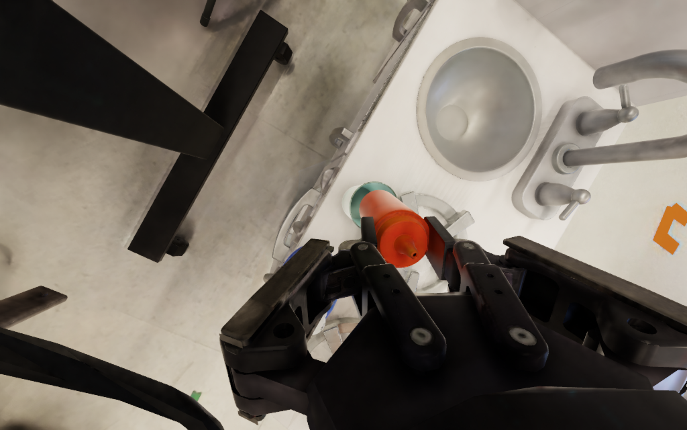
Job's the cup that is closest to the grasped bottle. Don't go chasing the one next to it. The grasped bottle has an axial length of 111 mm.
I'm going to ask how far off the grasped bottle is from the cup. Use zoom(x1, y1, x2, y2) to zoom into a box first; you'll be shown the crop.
zoom(280, 120, 460, 300)
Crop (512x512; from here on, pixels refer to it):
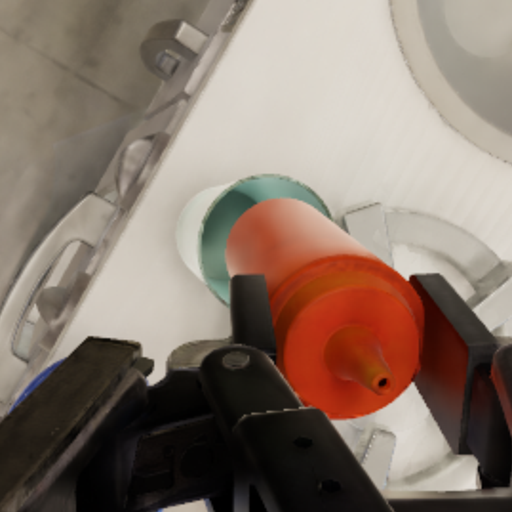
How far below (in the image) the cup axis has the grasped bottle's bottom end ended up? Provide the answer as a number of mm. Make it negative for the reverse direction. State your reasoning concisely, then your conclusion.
Leading end at (280, 252), cup at (268, 247)
Gap along the axis ≈ 11.8 mm
Pushed straight in, it lands at (269, 249)
Its miss has a component of 1.4 px down in the image
Scale that way ≈ 3.11 px/mm
Offset = 1.4 / 3.11 = 0.5 mm
Answer: 0.5
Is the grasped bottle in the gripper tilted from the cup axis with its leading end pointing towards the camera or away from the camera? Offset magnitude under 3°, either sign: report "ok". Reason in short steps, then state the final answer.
Leading end at (280, 252)
50 mm back along its center line: (311, 295)
If it were straight, that would be at (339, 270)
The difference has a component of 17.9 px towards the camera
At about 3.86 px/mm, that's 17.9 / 3.86 = 4.6 mm
Its tail end leans asin(4.6 / 50) = 5° that way, so its leading end points away from the camera
Answer: Away
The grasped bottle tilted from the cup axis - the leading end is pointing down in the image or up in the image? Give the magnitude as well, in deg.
Up, 9°
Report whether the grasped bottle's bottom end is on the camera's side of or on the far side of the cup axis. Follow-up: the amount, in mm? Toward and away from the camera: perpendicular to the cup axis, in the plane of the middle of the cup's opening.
Far side, 0.4 mm
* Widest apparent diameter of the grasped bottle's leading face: 111 px
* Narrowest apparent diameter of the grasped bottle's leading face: 106 px
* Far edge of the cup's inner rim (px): (331, 266)
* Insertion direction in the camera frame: [-0.17, -0.11, 0.98]
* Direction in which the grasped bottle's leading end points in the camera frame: [-0.03, -0.23, 0.97]
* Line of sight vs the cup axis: 17°
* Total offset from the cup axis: 0.6 mm
